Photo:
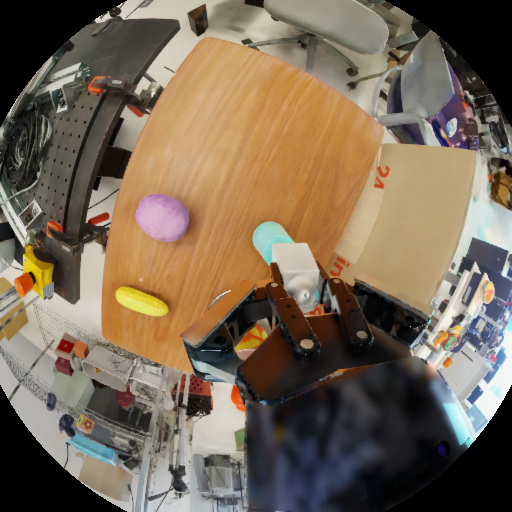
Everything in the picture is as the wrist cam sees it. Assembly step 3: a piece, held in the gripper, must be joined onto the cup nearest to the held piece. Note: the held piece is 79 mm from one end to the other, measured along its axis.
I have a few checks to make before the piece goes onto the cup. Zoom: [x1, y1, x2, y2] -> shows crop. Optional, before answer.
[250, 210, 380, 340]
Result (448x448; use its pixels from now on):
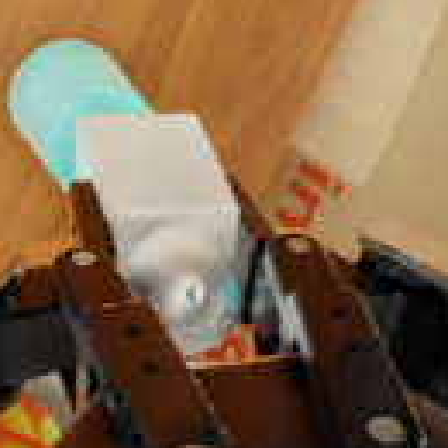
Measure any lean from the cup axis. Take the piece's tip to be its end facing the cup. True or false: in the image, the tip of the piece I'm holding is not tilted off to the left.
True
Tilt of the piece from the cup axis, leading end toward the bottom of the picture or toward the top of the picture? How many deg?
Up, 3°
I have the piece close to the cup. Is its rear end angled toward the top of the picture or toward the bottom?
Bottom
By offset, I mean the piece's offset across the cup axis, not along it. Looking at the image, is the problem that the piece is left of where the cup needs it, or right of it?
It's right of it.
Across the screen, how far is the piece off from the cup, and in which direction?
4.0 mm to the right
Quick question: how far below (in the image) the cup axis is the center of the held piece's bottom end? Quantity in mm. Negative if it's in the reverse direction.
0.5
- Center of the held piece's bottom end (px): (135, 170)
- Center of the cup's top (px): (105, 146)
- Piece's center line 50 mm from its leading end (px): (167, 254)
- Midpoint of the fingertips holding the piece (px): (151, 211)
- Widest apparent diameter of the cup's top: 118 px
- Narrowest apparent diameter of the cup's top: 108 px
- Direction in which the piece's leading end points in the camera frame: [0.01, -0.37, 0.93]
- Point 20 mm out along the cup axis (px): (120, 167)
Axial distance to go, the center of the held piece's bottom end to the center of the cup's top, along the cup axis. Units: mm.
Hard to tell at this size: roughly 18 to 41 mm. A closer look would help.
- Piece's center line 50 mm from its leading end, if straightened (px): (194, 243)
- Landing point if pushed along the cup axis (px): (116, 147)
